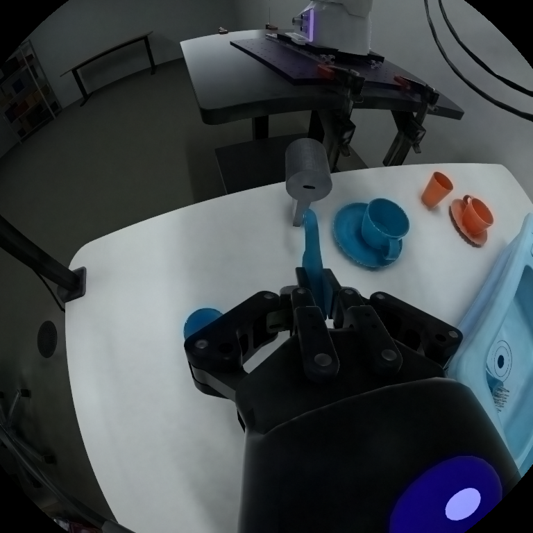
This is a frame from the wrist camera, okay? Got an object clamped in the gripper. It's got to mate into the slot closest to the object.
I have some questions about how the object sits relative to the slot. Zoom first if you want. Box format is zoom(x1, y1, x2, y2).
zoom(250, 160, 350, 260)
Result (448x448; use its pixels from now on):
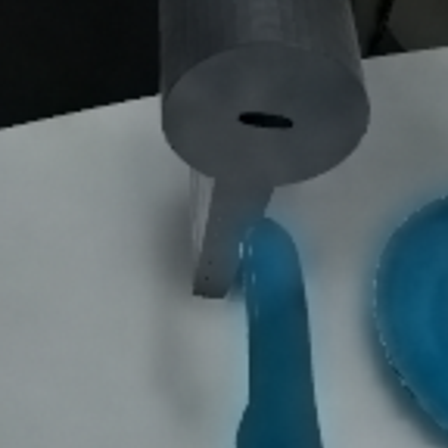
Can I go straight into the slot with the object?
No. Tilt the object's tail end 7° further from the camera, pivoting on its leading end. Shift the object 2 mm to the right and 5 mm further from the camera. Then guide it straight in.
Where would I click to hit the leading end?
(266, 221)
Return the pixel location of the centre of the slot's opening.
(265, 120)
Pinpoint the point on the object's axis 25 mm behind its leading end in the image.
(275, 313)
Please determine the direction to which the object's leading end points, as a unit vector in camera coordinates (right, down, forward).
[0.05, -0.85, 0.52]
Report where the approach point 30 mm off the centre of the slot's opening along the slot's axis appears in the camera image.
(274, 221)
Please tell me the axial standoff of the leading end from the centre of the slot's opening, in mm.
34
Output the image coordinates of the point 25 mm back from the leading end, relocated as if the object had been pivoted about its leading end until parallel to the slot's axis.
(272, 322)
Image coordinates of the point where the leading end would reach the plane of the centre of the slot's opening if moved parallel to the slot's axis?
(257, 105)
